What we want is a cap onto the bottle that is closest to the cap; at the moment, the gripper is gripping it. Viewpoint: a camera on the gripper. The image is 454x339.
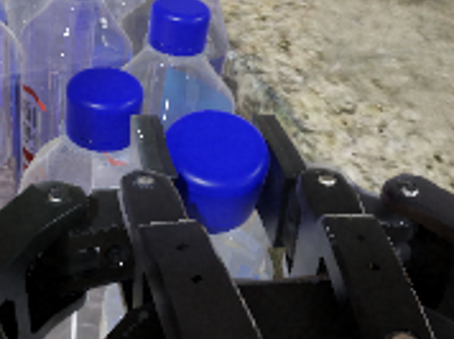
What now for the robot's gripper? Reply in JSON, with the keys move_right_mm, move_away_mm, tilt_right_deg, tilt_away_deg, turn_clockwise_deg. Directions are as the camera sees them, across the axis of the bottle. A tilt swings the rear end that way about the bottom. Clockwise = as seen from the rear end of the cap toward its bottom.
{"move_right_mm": 10.4, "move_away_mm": -1.1, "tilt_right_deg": 0, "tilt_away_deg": 11, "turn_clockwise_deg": 0}
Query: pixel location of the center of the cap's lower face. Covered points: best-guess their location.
(206, 191)
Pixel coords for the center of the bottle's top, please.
(235, 221)
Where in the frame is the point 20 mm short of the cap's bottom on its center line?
(216, 145)
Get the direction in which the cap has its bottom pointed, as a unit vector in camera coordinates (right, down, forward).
[-0.03, 0.71, 0.71]
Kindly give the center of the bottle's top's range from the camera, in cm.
17.2 cm
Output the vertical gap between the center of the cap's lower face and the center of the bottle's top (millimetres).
7 mm
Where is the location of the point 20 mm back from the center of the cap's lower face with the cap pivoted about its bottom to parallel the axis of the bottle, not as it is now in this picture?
(219, 135)
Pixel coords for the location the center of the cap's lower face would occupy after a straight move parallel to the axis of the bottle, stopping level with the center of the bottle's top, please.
(201, 209)
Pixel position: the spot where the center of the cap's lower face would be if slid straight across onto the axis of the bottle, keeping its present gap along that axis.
(241, 203)
